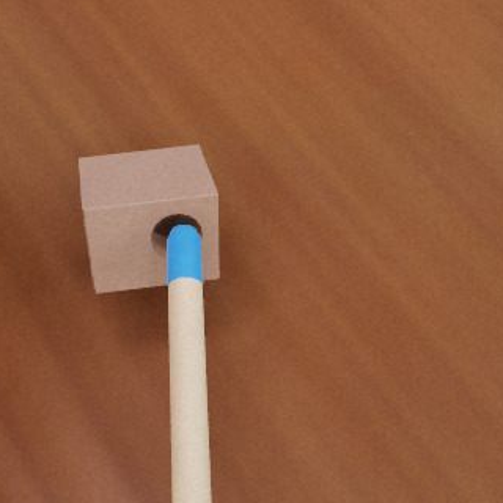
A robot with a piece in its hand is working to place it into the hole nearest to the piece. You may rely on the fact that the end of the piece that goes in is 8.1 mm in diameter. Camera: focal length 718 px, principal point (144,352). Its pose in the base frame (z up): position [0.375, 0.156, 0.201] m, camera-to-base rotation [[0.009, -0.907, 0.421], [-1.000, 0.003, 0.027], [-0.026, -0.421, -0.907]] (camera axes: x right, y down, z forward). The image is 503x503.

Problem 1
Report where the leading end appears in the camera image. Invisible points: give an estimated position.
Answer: (183,231)
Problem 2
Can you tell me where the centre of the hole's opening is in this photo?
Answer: (176,237)
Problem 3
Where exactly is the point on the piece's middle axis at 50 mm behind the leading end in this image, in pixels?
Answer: (189,437)
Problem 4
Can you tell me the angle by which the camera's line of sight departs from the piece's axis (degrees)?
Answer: 57°
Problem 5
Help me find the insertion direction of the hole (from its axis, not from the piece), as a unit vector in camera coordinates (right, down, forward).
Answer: [-0.10, -0.62, 0.78]
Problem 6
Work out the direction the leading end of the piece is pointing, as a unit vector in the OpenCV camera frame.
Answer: [0.00, -0.91, 0.41]
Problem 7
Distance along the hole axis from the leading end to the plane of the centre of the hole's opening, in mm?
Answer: 14 mm
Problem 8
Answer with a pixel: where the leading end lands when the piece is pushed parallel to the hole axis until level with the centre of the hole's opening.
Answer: (175,204)
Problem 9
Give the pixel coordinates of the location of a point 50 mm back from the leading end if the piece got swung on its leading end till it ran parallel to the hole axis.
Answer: (223,368)
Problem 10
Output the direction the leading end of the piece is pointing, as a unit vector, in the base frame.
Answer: [1.00, 0.01, 0.02]
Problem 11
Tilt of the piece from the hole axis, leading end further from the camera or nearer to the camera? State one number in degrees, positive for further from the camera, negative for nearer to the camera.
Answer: -25
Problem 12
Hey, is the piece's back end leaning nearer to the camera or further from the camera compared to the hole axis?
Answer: Further
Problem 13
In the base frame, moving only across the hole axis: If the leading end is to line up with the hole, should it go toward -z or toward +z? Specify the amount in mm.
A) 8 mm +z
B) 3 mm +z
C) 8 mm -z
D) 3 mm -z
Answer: C
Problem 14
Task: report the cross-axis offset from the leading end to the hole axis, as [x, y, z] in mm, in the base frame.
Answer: [-4.1, -0.4, -8.4]
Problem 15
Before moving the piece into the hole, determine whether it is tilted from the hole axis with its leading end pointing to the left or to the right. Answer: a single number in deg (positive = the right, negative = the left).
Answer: 12
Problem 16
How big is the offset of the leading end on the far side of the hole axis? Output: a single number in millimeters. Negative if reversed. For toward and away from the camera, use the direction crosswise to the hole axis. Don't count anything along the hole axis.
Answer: -9
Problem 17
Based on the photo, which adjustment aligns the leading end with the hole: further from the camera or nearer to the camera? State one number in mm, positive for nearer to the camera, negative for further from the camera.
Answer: -9
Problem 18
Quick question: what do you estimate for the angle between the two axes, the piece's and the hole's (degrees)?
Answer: 28°
